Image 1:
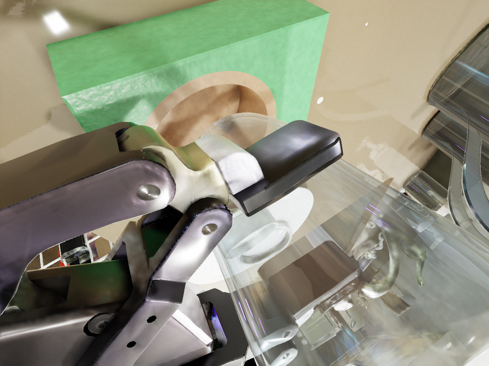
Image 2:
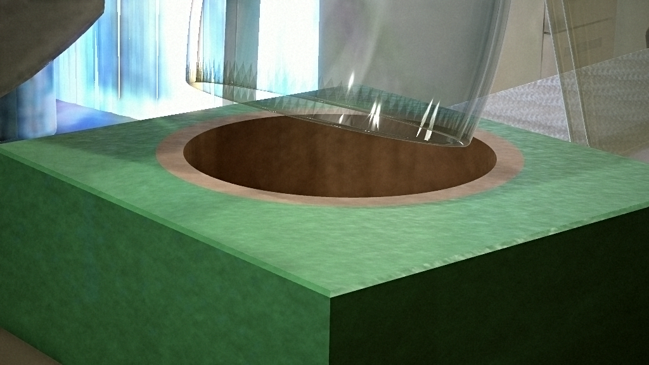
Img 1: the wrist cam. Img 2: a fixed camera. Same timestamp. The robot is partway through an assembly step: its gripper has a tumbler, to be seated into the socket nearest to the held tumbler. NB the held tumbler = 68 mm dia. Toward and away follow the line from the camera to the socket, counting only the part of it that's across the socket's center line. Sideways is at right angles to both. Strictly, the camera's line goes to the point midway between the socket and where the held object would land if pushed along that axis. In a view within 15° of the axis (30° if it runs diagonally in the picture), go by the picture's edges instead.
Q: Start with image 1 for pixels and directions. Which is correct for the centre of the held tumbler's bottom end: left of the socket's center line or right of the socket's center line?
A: right
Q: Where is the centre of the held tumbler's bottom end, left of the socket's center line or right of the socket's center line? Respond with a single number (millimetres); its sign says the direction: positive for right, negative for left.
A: 5
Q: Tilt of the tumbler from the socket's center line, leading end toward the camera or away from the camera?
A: away
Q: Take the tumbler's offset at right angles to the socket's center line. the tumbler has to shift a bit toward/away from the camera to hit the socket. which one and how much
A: toward, 15 mm
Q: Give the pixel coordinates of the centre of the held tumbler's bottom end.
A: [240, 166]
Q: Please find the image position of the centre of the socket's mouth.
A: [214, 144]
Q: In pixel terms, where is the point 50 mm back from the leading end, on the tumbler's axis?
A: [283, 216]
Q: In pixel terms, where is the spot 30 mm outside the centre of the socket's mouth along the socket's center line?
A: [241, 181]
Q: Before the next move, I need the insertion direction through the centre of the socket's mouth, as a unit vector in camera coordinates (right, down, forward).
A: [-0.51, -0.69, 0.51]
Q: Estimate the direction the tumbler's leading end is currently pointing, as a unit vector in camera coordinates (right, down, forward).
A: [-0.38, -0.48, 0.79]
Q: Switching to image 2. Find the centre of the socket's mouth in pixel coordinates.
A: [339, 151]
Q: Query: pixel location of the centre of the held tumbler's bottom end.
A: [326, 115]
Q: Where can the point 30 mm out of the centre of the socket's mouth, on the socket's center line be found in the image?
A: [343, 21]
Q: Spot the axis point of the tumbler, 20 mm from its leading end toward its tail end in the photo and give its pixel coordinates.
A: [346, 25]
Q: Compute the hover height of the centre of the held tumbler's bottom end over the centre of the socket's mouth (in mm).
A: 12 mm
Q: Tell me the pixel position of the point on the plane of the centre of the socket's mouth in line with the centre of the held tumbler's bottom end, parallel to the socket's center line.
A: [325, 169]
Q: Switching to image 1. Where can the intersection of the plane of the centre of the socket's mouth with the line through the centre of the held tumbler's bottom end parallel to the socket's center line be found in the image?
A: [230, 152]
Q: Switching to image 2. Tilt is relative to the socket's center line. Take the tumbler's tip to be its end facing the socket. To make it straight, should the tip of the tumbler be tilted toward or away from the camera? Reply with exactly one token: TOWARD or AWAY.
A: AWAY
